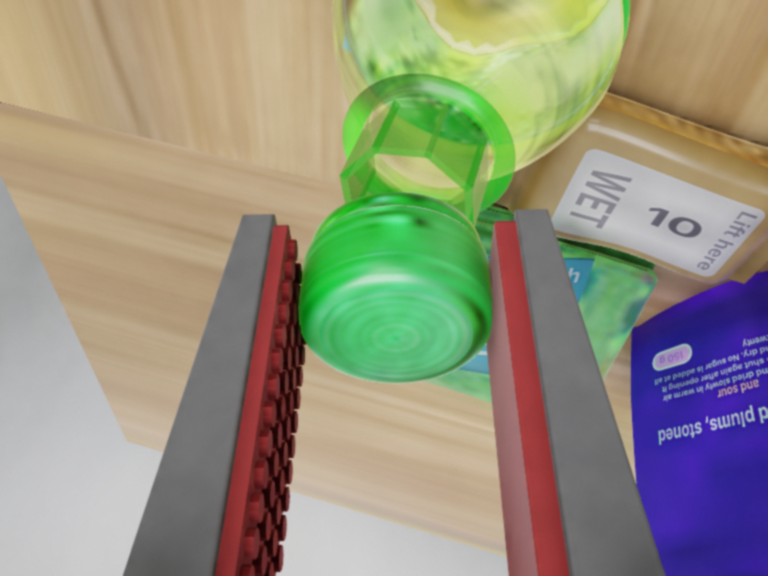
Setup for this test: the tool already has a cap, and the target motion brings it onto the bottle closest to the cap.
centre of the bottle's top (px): x=406, y=203
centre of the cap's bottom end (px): x=395, y=254
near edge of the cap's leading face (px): x=418, y=192
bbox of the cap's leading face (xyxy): [311, 190, 481, 307]
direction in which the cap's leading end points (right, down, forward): [0.01, -0.76, 0.64]
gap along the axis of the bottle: 0.009 m
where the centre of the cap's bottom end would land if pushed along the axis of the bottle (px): x=409, y=218
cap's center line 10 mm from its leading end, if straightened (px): x=378, y=298
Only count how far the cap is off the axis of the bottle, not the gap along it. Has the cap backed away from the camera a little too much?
Yes
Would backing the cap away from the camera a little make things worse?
Yes
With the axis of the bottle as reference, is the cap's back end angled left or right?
right
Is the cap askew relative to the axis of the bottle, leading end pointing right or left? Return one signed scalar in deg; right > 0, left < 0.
-15
